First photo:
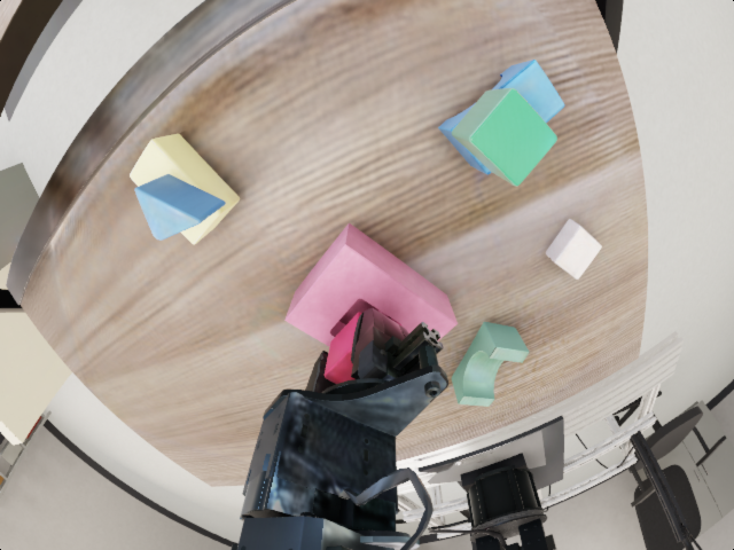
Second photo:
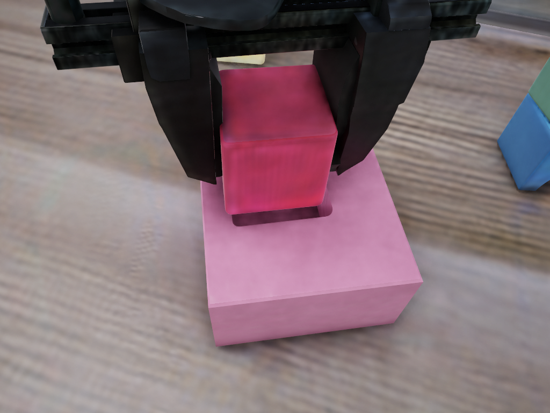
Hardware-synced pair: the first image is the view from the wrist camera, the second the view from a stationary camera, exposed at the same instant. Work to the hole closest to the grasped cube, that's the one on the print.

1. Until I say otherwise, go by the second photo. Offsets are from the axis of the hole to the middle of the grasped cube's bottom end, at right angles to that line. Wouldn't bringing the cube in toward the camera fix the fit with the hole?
No
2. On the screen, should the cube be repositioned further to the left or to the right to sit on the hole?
It should be repositioned further to the right.
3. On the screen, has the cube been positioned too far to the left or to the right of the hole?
It has been positioned too far to the left.
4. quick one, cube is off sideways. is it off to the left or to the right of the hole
to the left
